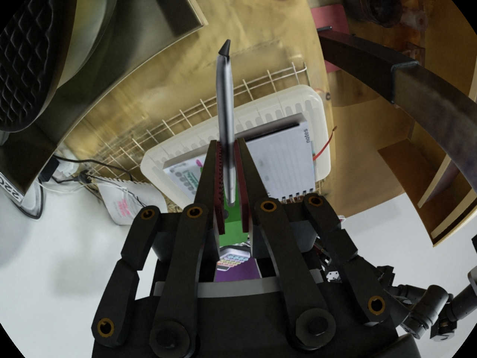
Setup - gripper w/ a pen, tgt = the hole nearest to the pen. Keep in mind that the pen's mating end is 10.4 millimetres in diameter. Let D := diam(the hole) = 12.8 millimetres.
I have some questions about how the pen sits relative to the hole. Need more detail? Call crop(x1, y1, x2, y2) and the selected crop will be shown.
crop(160, 150, 260, 250)
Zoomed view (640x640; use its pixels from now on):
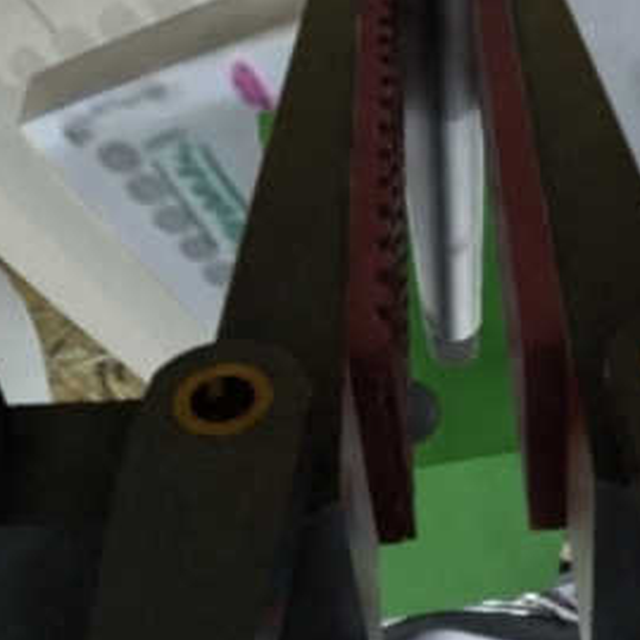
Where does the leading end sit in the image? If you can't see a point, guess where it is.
[454, 349]
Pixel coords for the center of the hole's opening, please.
[398, 411]
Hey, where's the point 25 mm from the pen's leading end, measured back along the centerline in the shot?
[446, 240]
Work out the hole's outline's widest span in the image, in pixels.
75
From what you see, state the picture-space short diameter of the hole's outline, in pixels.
63
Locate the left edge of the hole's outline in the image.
[360, 411]
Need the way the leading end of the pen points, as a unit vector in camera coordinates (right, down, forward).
[0.01, 0.71, 0.71]
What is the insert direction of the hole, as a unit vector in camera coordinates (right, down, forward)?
[-0.05, 0.68, 0.73]
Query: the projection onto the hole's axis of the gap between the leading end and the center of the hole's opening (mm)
24.1
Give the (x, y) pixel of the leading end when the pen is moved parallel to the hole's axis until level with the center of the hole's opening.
[451, 431]
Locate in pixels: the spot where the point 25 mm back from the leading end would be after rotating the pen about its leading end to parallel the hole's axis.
[457, 245]
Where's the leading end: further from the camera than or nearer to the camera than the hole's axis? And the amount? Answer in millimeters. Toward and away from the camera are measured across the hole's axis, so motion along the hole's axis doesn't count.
3.9 mm nearer
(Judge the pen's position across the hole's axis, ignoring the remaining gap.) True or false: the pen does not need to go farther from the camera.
False
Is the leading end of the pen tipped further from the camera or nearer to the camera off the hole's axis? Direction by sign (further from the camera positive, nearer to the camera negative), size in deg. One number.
-2
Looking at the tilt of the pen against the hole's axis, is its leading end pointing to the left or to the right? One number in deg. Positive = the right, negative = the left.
4
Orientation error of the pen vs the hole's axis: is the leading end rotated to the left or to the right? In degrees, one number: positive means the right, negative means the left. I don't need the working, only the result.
4
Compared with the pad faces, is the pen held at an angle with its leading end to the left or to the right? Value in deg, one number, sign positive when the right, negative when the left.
-1
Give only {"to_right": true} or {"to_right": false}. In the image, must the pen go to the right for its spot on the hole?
{"to_right": false}
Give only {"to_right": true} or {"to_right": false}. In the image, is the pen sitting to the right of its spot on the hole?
{"to_right": true}
